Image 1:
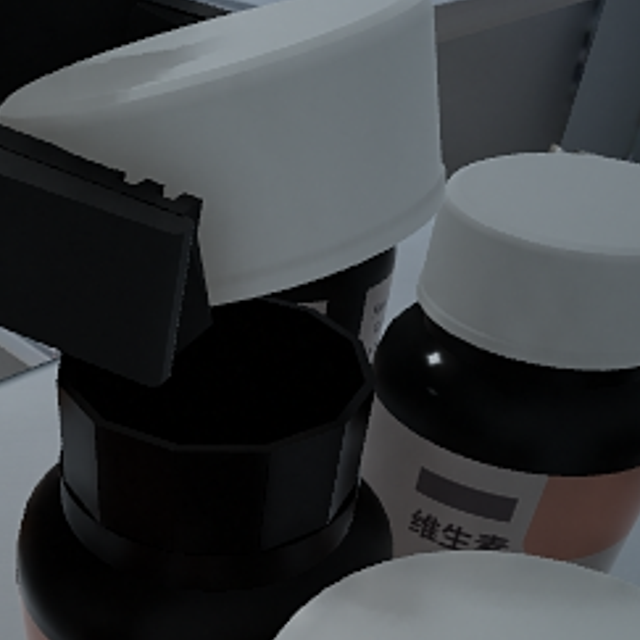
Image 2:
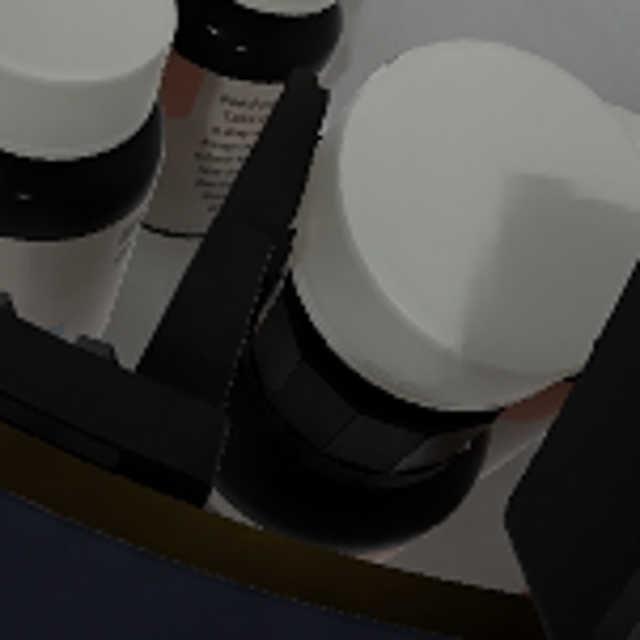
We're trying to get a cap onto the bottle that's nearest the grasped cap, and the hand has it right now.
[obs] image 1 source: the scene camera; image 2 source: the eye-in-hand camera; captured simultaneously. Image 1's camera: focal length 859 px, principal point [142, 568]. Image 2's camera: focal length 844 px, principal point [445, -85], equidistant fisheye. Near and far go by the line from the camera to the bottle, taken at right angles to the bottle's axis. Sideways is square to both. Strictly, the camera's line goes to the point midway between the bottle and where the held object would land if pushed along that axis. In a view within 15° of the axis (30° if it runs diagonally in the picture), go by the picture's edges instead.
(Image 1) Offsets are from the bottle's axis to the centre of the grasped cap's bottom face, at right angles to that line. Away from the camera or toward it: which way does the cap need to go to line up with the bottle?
toward

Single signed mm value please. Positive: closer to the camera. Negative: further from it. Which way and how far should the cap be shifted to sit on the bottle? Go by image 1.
1

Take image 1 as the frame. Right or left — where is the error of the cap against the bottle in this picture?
Right

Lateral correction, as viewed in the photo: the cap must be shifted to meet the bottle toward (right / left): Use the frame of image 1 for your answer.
Left

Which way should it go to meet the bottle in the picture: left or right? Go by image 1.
Left

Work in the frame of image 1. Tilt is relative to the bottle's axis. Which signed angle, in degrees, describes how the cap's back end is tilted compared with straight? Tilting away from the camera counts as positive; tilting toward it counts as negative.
+5°

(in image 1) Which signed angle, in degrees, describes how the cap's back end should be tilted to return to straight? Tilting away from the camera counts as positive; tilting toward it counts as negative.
-5°

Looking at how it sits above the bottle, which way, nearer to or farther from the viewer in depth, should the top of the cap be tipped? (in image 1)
Toward the viewer

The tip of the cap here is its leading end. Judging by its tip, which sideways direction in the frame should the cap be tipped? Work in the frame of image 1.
Left

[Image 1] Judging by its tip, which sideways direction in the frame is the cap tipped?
Right

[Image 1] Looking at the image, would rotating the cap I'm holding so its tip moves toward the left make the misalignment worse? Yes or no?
No
